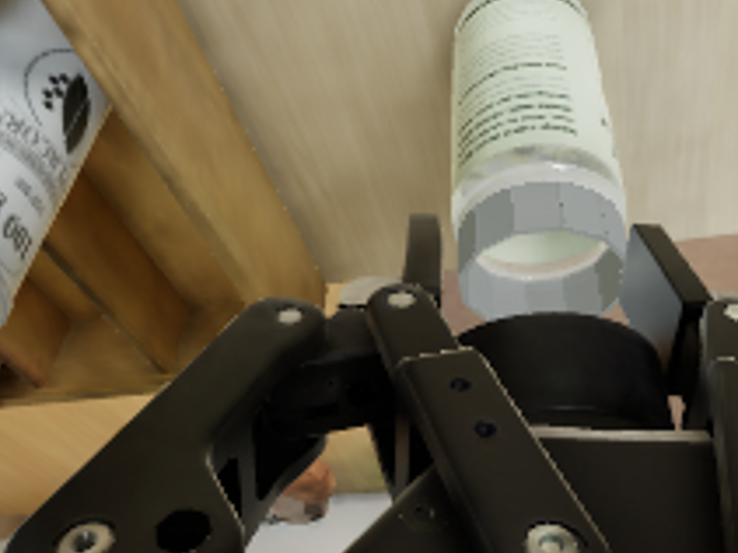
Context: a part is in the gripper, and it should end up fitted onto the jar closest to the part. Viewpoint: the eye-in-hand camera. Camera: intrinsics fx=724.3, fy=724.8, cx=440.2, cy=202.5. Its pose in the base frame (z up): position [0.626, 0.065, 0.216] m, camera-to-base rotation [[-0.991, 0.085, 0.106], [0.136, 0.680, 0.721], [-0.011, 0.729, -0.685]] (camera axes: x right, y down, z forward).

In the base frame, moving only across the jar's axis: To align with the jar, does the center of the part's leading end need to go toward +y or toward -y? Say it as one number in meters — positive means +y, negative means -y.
0.0100
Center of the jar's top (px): x=545, y=283
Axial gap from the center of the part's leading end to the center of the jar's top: 0.0315 m
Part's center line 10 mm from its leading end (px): x=545, y=423
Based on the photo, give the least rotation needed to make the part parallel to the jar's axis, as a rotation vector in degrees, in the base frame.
[0, 0, 0]
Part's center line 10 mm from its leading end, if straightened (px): x=545, y=423
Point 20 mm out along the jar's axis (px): x=552, y=354
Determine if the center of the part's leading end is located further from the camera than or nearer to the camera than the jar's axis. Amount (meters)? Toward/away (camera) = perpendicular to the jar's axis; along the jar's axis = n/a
Nearer, 0.0101 m
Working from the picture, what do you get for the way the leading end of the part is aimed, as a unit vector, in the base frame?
[0.01, -0.01, -1.00]
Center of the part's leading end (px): x=541, y=378
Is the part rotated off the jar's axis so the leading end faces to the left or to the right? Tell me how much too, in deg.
0 degrees
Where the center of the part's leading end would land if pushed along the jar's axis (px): x=530, y=259
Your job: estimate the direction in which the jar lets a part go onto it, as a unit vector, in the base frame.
[0.00, 0.00, -1.00]
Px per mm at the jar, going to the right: 4.1
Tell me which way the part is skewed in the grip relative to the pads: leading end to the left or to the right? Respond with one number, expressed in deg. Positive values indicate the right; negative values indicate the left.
0
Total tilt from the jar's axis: 0 degrees
